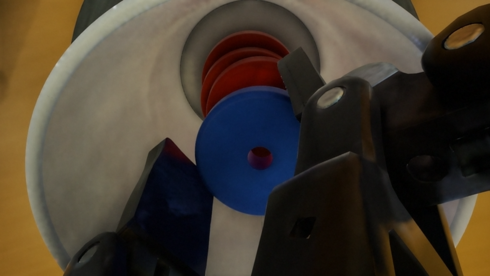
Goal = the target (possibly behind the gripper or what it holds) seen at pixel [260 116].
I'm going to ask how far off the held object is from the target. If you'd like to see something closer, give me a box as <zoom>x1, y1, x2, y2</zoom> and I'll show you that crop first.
<zoom>150, 20, 380, 250</zoom>
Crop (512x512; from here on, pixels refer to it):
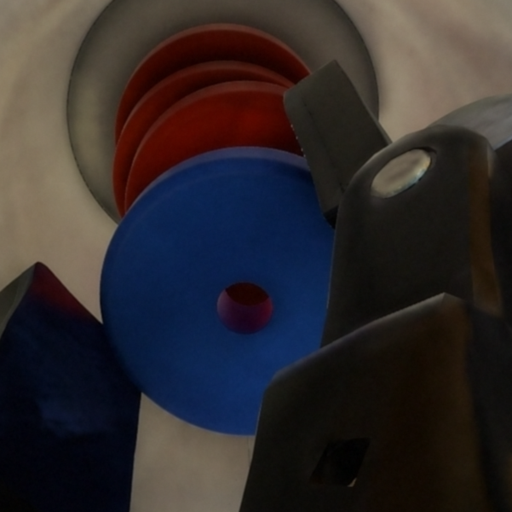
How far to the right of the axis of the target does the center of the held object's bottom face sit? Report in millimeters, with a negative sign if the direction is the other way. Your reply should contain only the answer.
0
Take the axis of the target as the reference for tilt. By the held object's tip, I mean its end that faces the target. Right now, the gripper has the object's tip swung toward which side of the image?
Right
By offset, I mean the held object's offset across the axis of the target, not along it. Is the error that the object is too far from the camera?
Yes
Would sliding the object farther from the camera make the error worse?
Yes
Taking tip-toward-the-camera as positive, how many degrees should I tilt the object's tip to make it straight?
6 degrees
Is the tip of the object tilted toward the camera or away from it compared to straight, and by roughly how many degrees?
Away from the camera, 6°
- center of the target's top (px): (245, 213)
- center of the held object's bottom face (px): (249, 281)
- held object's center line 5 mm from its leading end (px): (246, 294)
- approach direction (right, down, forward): [0.01, -0.40, 0.91]
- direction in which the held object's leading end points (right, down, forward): [0.10, -0.32, 0.94]
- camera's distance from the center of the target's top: 13.7 cm
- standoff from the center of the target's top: 19 mm
